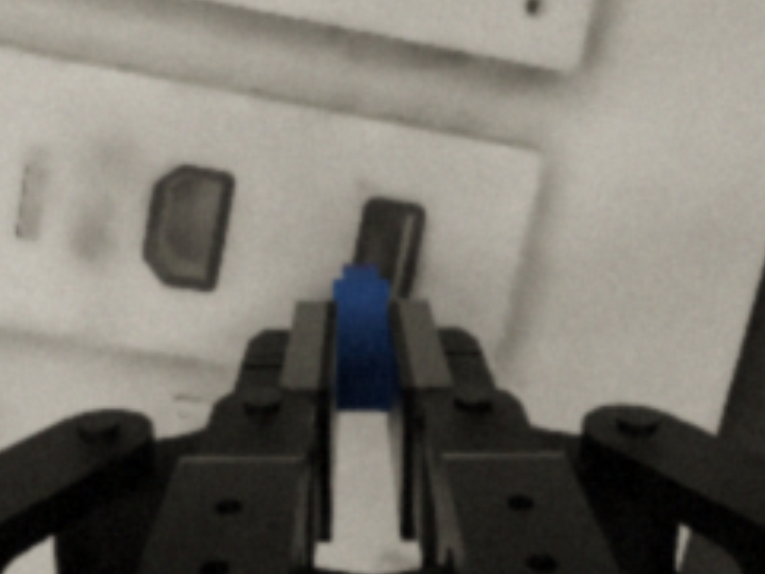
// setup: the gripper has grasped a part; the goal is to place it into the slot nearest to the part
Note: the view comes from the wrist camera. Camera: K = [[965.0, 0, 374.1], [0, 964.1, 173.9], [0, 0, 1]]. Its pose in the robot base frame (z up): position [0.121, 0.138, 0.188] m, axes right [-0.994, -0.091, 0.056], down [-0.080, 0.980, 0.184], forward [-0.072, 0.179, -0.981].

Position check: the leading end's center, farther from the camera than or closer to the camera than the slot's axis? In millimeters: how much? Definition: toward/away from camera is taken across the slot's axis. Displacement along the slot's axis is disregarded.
farther, 6.8 mm

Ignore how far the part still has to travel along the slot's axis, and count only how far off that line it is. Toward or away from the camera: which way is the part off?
Away from the camera

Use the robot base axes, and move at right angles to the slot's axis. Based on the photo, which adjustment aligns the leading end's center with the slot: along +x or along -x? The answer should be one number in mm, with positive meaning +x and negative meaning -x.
-4.0

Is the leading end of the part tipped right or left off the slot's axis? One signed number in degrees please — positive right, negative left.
+3

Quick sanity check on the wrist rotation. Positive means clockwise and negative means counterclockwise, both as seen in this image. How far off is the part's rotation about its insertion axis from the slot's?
-11°

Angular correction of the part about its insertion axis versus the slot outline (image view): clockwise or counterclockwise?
clockwise
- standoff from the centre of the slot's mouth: 3.7 mm

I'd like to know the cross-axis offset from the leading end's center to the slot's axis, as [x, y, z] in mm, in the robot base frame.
[-4.0, -8.1, 0.0]

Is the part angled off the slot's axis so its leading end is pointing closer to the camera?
yes

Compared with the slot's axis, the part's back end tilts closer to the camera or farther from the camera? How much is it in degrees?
farther, 7°
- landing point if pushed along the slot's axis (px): (359, 303)
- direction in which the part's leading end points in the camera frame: [-0.03, -0.31, 0.95]

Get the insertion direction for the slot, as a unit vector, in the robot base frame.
[0.00, 0.00, -1.00]
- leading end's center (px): (360, 309)
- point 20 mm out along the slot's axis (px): (392, 295)

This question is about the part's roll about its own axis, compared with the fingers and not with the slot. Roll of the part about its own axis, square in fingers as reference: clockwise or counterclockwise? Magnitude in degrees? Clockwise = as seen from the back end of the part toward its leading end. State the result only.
0°
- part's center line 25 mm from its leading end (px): (362, 379)
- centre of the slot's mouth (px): (384, 262)
